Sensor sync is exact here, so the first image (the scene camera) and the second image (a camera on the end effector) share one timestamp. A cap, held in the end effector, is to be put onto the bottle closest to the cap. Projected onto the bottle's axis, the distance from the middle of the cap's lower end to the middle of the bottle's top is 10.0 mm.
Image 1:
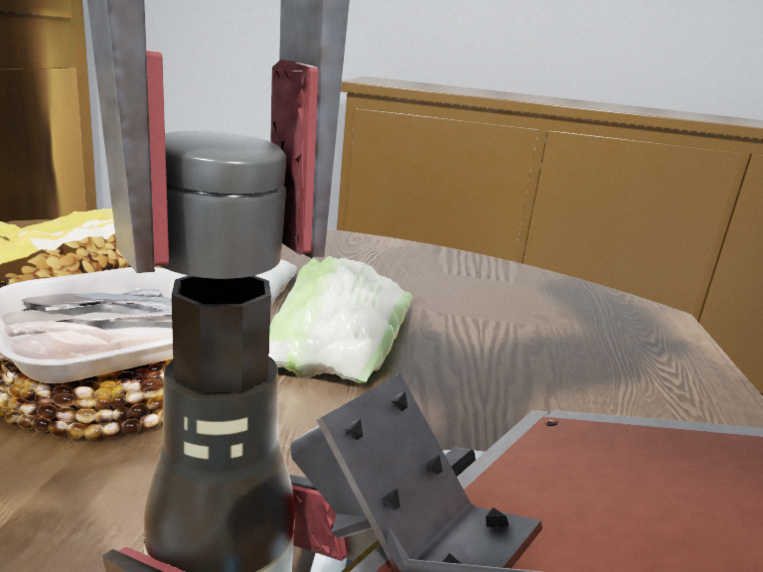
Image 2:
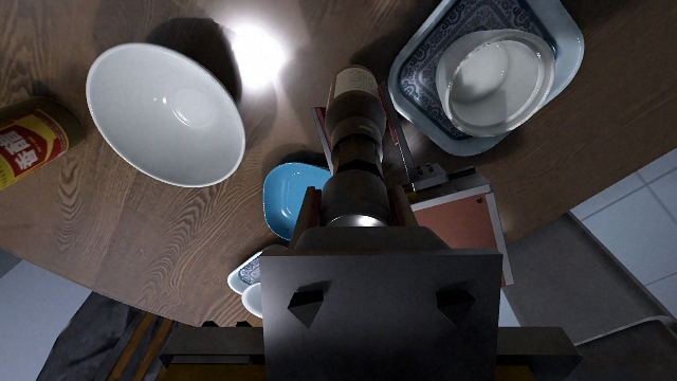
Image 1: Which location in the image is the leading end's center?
(216, 253)
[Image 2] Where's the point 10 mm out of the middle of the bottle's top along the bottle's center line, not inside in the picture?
(358, 192)
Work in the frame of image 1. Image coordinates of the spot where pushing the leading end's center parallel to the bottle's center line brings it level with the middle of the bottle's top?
(216, 290)
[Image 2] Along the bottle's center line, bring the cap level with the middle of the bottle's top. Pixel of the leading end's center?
(353, 184)
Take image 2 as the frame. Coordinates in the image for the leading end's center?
(353, 196)
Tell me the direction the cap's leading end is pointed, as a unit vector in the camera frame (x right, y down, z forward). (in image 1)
[-0.14, 0.91, 0.39]
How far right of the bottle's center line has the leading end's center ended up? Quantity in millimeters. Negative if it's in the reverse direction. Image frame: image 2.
-2
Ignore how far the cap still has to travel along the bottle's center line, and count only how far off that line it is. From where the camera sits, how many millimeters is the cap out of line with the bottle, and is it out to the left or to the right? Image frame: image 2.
2 mm, to the left
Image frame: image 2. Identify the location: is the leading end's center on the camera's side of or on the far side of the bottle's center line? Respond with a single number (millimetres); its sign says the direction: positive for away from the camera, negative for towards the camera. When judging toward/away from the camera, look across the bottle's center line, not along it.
2
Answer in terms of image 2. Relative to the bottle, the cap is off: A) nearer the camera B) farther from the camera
B
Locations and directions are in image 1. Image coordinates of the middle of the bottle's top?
(222, 287)
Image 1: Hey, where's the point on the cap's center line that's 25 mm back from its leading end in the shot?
(220, 151)
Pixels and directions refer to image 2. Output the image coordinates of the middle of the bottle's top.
(357, 181)
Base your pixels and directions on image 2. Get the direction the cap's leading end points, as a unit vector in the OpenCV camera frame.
[0.01, -0.63, 0.78]
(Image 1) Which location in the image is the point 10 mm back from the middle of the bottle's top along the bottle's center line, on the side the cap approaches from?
(222, 249)
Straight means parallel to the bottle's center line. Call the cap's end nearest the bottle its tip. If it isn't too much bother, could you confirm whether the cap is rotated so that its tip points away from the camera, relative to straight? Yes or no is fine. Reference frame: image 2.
No
